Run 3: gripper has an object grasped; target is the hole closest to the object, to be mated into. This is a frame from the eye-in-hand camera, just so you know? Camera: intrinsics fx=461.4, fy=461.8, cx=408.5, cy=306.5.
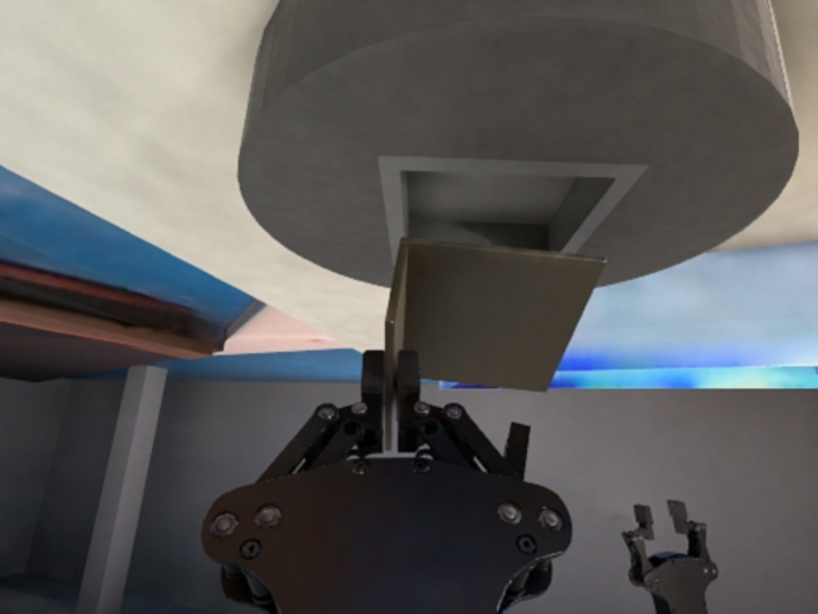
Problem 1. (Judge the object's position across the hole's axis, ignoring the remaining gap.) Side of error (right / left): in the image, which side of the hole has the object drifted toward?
Left
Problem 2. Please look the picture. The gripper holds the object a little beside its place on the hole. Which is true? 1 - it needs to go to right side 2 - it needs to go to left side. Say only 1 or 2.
1
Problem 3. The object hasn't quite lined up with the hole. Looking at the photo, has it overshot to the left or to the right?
It has overshot to the left.
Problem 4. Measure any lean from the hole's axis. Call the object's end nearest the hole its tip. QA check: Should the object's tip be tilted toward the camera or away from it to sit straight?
The tip should be tilted 28° toward the camera.
